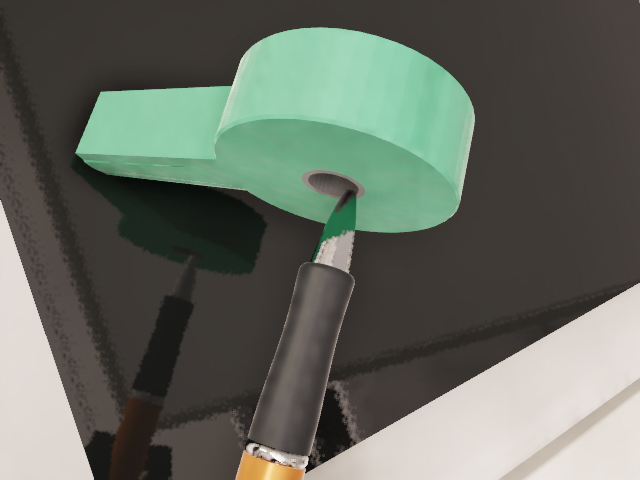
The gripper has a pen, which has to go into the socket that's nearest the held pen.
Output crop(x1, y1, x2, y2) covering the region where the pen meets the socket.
crop(230, 150, 430, 350)
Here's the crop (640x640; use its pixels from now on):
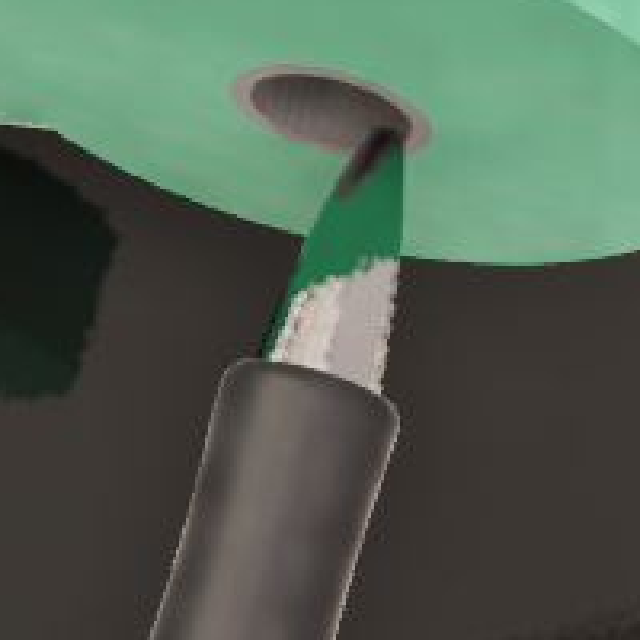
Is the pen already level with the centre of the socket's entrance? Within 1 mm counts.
Yes
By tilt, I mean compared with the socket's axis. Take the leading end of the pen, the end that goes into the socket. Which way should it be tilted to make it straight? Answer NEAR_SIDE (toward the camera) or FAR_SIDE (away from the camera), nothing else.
FAR_SIDE
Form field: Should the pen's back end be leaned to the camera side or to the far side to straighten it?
The back end should be leaned 1.8° to the camera side.
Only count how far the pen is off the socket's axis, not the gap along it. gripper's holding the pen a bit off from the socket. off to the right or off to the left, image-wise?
to the right
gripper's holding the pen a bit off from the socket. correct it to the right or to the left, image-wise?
to the left
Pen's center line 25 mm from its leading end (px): (284, 492)
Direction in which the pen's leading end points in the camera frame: [0.27, -0.93, 0.26]
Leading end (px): (386, 134)
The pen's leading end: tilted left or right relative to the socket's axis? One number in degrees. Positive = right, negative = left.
1.7
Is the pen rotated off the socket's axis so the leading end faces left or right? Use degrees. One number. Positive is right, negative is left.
1.7
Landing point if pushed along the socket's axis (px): (387, 129)
